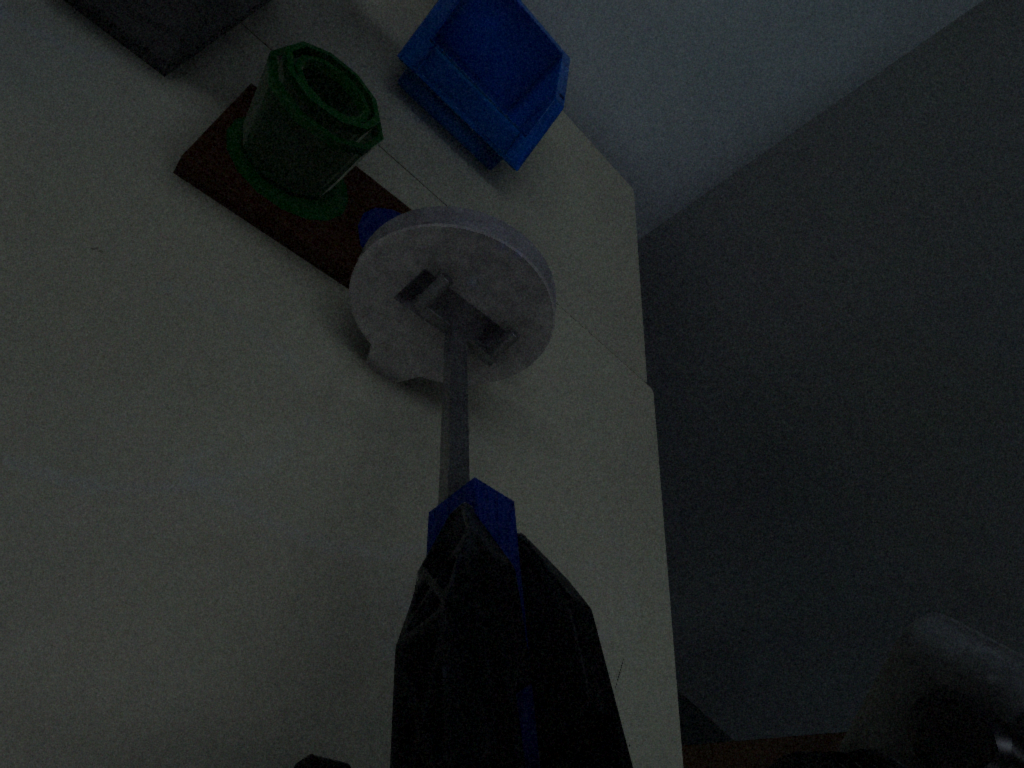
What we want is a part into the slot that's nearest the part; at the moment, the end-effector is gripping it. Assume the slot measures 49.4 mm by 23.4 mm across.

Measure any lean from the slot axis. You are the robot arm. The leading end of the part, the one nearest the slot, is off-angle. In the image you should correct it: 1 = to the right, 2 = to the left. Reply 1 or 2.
1
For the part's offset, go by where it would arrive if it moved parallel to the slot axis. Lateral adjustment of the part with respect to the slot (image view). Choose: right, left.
Left
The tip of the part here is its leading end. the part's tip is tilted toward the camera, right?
no
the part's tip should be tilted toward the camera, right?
yes
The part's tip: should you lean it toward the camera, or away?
toward
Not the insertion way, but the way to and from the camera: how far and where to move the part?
7 mm farther from the camera
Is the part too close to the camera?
Yes.
